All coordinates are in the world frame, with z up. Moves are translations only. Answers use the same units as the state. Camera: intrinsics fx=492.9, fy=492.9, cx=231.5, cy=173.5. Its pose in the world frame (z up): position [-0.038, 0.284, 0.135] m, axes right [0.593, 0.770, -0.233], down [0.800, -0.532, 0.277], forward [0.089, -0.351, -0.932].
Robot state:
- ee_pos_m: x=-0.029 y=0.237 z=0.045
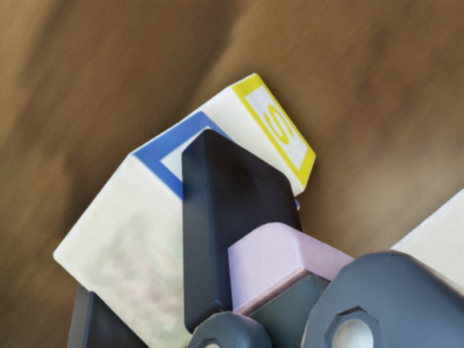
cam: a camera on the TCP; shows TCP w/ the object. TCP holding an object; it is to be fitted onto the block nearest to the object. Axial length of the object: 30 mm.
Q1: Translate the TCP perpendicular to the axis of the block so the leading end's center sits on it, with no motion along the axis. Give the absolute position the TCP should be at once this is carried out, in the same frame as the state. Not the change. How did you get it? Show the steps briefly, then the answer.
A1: Now at x=-0.029 y=0.237 z=0.045
Move by x=-0.004 y=0.004 z=0.000
x: -0.029 - 0.004 = -0.033
y: 0.237 + 0.004 = 0.241
z: 0.045 + 0.000 = 0.045
Answer: x=-0.033 y=0.241 z=0.045

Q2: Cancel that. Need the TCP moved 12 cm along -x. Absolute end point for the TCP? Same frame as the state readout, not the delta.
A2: x=-0.149 y=0.237 z=0.045
